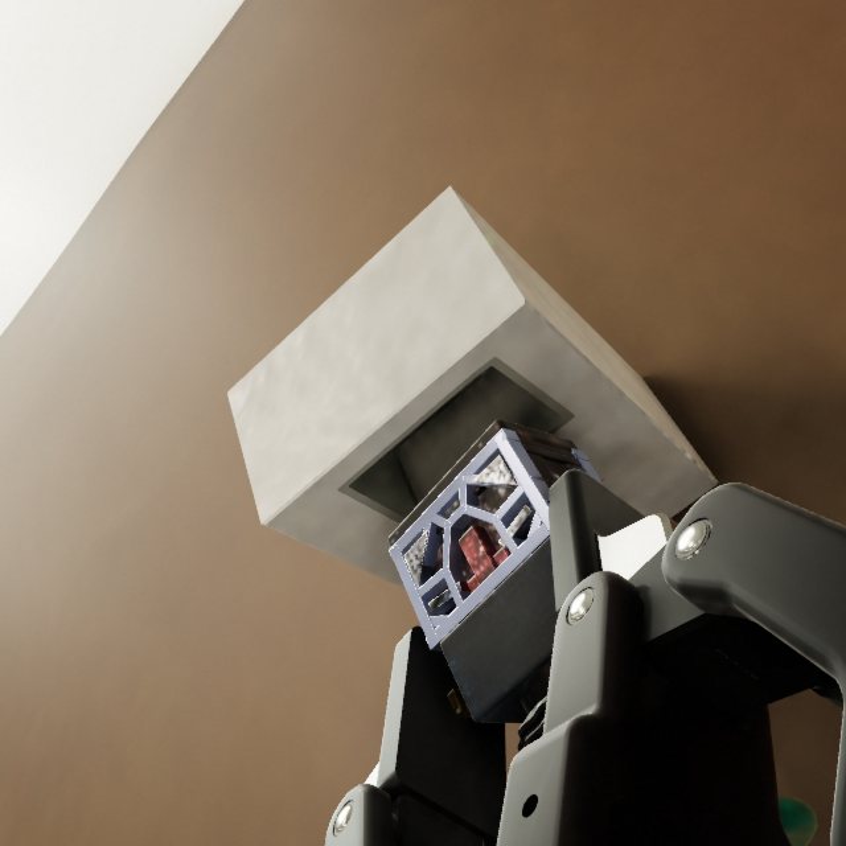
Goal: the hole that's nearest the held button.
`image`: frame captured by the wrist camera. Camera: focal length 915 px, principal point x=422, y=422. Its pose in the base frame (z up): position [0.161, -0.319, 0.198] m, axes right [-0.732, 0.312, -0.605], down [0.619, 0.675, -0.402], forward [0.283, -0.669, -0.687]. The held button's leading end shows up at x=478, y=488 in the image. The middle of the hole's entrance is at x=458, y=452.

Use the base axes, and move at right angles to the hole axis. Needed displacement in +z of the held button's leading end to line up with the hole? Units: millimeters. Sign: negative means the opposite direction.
7.5
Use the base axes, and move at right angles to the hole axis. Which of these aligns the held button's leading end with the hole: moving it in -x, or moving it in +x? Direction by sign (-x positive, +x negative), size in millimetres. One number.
2.4
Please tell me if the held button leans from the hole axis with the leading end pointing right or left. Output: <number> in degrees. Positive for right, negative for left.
-3
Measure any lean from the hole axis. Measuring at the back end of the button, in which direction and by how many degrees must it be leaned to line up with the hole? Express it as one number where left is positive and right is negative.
+3°
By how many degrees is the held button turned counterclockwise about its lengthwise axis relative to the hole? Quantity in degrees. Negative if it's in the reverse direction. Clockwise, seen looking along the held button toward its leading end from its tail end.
11
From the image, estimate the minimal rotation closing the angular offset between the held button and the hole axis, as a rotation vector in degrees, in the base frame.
[5, 0, -1]
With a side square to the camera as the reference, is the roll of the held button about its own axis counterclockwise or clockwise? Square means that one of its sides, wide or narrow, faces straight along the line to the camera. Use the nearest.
counterclockwise
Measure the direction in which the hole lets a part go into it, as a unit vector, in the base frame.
[0.00, -1.00, 0.00]
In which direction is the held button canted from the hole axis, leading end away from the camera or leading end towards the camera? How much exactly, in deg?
towards, 4 degrees
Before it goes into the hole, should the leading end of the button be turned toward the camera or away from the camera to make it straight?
away
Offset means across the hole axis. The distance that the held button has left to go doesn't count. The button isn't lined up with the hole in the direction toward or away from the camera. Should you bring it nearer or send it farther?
Nearer
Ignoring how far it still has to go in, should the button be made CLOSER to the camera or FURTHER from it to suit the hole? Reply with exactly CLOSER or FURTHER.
CLOSER
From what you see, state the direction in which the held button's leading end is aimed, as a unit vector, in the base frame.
[0.02, -1.00, 0.09]
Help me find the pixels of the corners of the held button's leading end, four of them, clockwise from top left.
x=499, y=412, x=572, y=438, x=460, y=552, x=383, y=538
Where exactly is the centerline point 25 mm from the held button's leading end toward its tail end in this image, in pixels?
x=537, y=592
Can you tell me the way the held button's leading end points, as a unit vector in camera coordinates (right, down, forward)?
[-0.38, -0.69, 0.61]
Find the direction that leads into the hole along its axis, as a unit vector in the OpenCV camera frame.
[-0.31, -0.67, 0.67]
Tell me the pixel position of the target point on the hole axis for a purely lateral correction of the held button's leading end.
x=465, y=466
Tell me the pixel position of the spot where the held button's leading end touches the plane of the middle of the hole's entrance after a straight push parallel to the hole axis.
x=471, y=474
